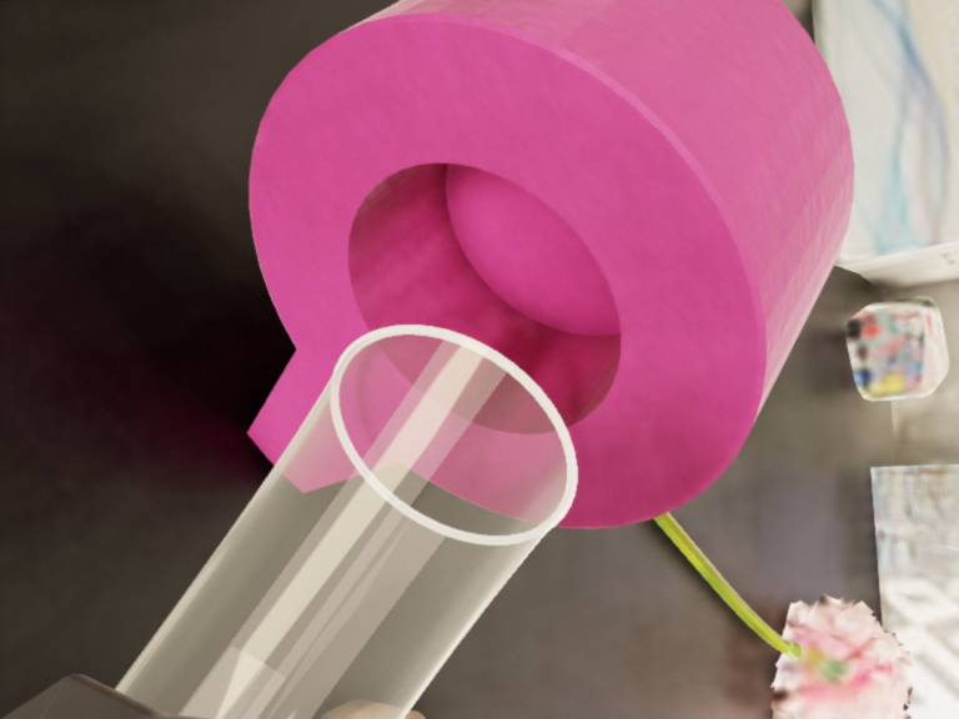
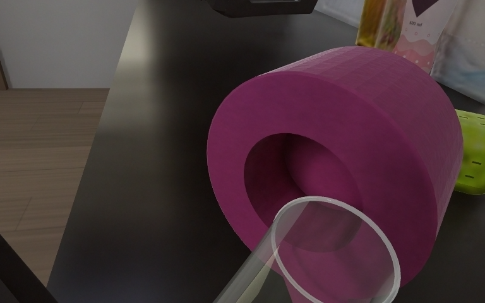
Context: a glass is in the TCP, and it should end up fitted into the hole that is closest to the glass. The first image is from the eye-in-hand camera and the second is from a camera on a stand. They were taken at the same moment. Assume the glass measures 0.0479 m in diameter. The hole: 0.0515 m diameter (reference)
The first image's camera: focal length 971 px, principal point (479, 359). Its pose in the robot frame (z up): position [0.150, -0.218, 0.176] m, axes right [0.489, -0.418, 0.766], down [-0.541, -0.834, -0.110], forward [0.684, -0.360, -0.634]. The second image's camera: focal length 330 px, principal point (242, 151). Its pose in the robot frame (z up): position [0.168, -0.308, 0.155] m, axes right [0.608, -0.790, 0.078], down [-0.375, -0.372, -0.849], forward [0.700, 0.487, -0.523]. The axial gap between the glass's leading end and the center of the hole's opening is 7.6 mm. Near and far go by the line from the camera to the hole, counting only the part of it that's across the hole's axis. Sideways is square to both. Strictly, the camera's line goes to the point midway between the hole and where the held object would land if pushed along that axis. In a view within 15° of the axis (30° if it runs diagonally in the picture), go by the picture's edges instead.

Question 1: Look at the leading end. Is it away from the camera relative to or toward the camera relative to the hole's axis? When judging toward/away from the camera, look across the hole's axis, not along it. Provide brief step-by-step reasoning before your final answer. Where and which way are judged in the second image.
The second image: leading end at (329, 256), hole at (296, 195)
The first image: leading end at (450, 438), hole at (476, 308)
Let g be the gap along the axis, d the offset away from the second image's camera, and s the offset to the right in the second image
s ≈ 23.1 mm
In the second image it looks 6.6 mm out along the axis: 0.68 g + 0.73 d - 0.09 s = 6.6
In the first image it looks 12.7 mm across the axis (right is positive): -0.71 d + 0.7 s = 12.7
Solving: g = 7.5 mm, d = 4.9 mm
Final answer: away

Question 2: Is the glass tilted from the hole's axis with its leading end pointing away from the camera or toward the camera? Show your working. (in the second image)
If it were straight, the glass would be seen about 47° from end-on
It's seen about 42° from end-on
Its tail end leans 47 - 42 = 5° toward the camera, so its leading end points away from the camera
Final answer: away

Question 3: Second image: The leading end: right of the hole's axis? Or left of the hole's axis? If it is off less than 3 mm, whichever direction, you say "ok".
right
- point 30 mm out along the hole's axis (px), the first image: (374, 413)
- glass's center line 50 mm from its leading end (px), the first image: (292, 658)
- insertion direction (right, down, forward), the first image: [0.49, -0.54, 0.68]
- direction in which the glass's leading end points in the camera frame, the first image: [0.42, -0.55, 0.72]
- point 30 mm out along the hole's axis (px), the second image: (250, 238)
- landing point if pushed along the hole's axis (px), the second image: (337, 243)
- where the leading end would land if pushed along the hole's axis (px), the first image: (471, 413)
